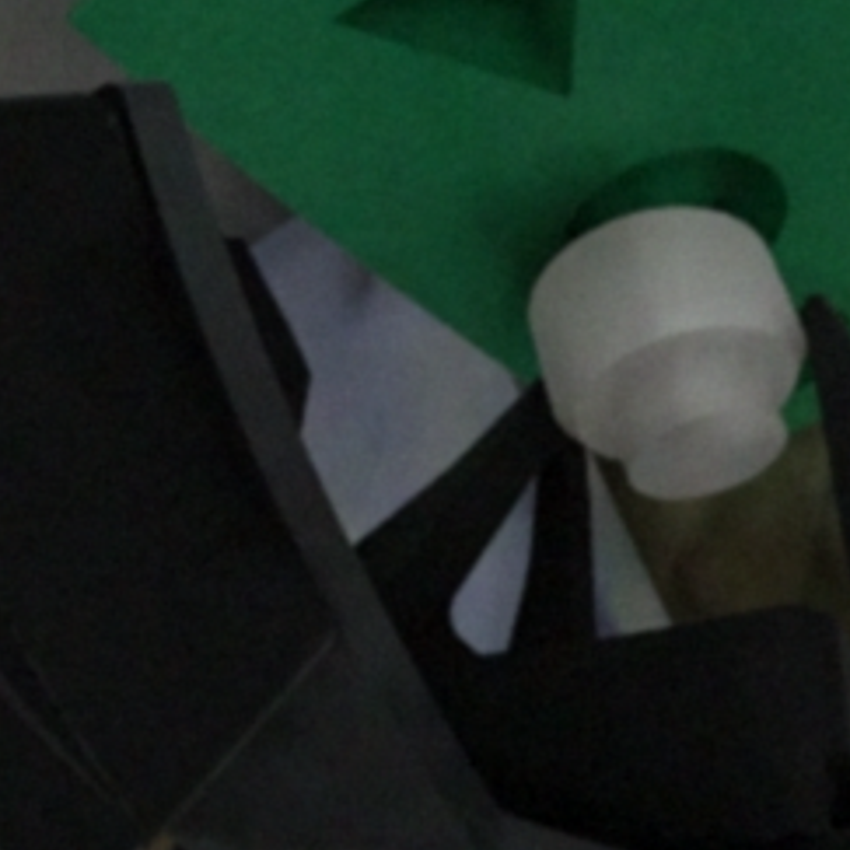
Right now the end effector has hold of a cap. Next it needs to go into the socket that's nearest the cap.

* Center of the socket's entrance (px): [676, 238]
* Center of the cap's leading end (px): [654, 301]
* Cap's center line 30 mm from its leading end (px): [702, 441]
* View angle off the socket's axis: 54.3°
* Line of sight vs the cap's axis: 52.6°
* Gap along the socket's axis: 12.9 mm
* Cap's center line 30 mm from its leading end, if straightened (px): [709, 445]
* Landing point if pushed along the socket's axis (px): [633, 247]

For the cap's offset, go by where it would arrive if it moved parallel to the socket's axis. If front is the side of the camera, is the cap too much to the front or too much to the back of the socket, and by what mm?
Too much to the front, 2.5 mm.

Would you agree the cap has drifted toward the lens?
Yes

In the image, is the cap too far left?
Yes

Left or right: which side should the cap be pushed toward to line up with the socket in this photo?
right

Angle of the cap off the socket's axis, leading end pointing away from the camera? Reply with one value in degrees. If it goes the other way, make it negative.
5.0

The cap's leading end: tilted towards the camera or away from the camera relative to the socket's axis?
Away
